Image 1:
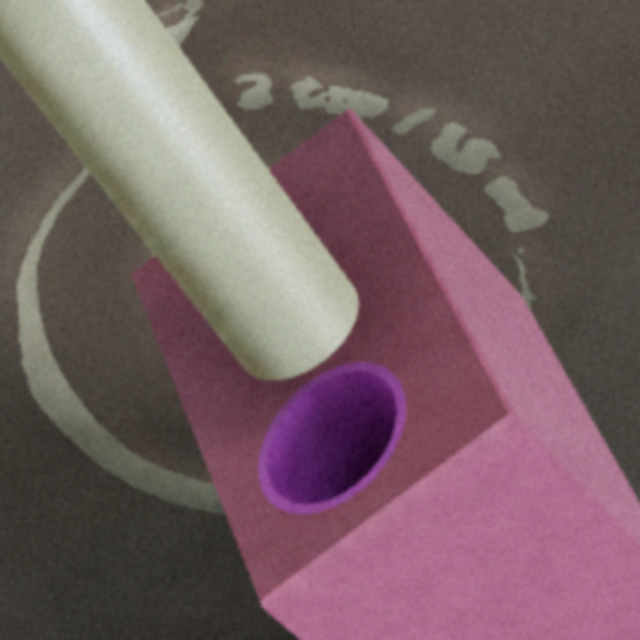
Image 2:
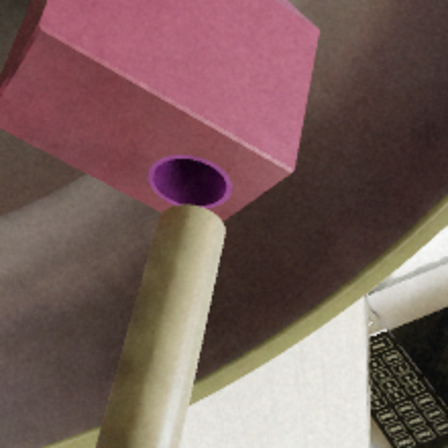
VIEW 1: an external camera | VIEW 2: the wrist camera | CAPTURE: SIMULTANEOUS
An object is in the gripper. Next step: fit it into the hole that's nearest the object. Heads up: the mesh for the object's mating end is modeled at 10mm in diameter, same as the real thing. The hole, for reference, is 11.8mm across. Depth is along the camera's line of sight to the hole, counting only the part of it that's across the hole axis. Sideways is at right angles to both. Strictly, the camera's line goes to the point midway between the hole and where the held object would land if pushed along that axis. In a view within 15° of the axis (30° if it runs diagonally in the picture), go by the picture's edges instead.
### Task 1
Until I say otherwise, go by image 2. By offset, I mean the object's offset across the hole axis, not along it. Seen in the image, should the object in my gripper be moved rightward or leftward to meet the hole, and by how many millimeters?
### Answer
Leftward, 1.9 mm

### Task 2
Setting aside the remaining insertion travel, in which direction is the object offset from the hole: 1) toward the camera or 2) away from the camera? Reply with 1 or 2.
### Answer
1

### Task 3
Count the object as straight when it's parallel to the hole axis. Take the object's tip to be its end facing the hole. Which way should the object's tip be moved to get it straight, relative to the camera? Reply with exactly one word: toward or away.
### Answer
toward

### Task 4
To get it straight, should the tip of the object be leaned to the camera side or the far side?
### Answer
Lean it 7° to the camera side.
